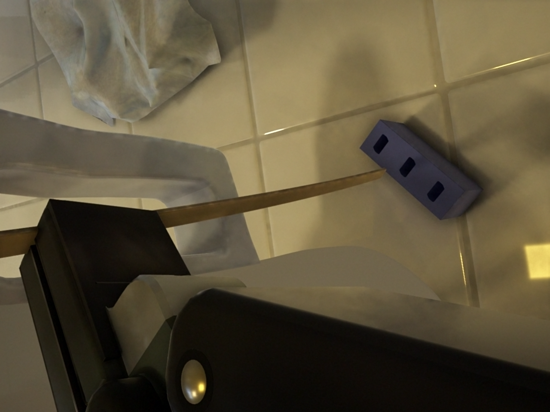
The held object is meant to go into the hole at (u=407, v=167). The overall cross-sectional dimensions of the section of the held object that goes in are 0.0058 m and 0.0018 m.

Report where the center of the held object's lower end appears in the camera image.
[382, 173]

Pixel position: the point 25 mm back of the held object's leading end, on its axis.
[358, 177]

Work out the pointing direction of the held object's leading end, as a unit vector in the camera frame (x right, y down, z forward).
[0.53, -0.12, 0.84]

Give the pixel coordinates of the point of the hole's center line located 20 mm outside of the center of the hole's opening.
[387, 166]

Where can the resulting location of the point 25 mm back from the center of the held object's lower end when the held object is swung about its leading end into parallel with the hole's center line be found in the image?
[353, 173]

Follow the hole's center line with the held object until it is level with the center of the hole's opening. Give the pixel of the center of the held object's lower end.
[394, 173]

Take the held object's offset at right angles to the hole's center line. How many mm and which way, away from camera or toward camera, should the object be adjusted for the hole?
5.7 mm toward the camera.

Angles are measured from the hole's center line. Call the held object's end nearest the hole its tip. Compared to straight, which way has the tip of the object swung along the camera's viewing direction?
Away from the camera

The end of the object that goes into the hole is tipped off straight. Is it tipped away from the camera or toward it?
away

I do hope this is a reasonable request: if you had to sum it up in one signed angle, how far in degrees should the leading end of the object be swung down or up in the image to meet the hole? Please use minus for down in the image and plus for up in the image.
-4°

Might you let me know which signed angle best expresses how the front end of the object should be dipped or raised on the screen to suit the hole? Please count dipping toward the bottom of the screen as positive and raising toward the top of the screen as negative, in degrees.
+4°

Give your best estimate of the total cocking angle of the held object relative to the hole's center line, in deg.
6
